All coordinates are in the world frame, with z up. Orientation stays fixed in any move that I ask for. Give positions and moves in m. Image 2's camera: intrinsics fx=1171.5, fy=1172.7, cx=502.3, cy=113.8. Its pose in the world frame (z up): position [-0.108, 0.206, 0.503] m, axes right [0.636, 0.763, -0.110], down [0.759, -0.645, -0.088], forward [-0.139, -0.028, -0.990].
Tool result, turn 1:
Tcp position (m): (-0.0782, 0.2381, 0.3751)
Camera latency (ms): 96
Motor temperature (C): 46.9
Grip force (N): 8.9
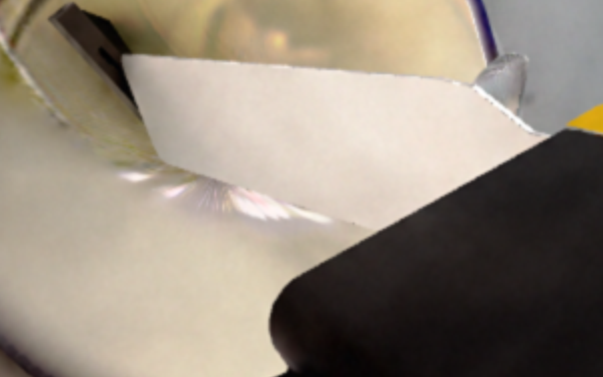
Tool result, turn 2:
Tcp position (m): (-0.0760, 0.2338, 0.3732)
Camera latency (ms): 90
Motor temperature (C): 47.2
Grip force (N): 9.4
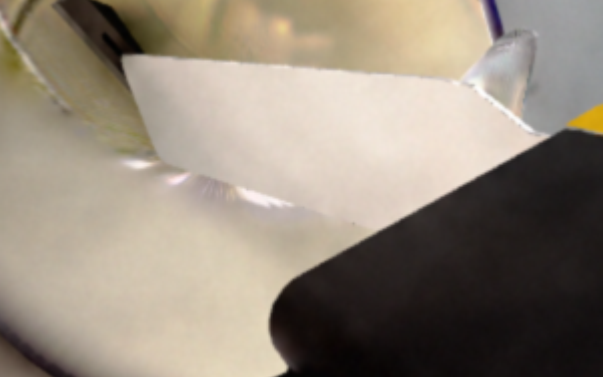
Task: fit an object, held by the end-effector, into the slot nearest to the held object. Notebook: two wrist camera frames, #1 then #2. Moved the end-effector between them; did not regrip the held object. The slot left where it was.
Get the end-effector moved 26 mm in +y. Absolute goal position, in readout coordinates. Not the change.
(-0.0760, 0.2598, 0.3732)
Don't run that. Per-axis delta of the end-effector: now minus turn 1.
(0.0022, -0.0043, -0.0019)
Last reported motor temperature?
47.2 C
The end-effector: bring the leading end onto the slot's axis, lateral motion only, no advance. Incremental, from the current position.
(-0.0060, 0.0076, 0.0000)
